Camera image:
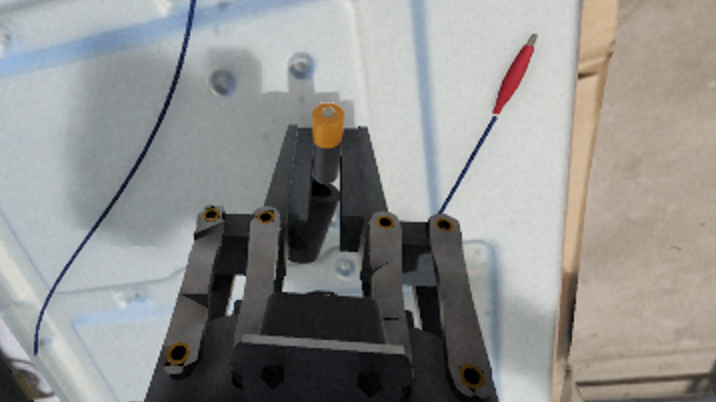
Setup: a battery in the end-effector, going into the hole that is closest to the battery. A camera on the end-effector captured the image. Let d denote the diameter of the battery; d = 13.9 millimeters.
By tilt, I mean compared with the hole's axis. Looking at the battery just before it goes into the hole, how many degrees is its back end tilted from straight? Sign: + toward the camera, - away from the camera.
+35°
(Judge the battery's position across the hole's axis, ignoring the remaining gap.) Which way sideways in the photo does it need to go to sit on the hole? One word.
left
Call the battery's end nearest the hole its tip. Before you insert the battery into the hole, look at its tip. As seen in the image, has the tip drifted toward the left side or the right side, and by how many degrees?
The right side, 9 degrees
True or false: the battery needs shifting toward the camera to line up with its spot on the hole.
True
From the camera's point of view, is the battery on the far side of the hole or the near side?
The far side
